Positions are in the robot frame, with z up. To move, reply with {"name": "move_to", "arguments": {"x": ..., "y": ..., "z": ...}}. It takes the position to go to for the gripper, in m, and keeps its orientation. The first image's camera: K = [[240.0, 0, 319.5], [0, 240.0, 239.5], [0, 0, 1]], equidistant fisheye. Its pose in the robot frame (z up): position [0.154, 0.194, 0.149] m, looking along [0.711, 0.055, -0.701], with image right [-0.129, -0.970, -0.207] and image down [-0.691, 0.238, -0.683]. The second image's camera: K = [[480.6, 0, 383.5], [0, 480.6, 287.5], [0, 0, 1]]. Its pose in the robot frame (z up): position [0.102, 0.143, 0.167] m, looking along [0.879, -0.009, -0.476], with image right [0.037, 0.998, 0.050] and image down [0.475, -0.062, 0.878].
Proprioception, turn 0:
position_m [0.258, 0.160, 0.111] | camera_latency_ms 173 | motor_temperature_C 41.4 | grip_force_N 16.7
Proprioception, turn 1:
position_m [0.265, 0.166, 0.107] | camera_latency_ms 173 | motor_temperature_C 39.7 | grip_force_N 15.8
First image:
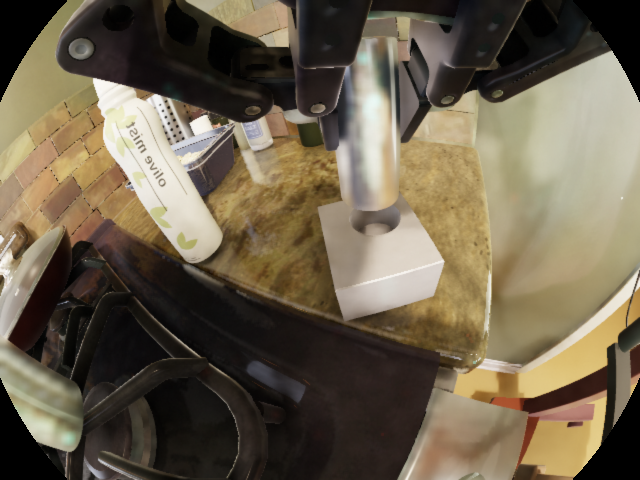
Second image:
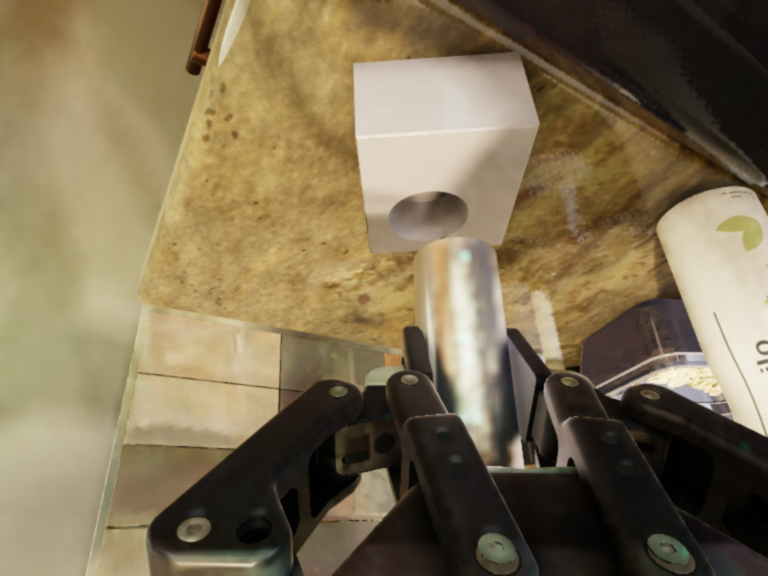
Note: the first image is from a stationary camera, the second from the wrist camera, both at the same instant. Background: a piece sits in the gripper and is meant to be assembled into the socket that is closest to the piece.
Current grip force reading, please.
15.8 N
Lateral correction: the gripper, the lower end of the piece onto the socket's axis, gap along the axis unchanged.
{"name": "move_to", "arguments": {"x": 0.282, "y": 0.160, "z": 0.107}}
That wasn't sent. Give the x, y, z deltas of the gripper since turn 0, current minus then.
[0.007, 0.006, -0.004]
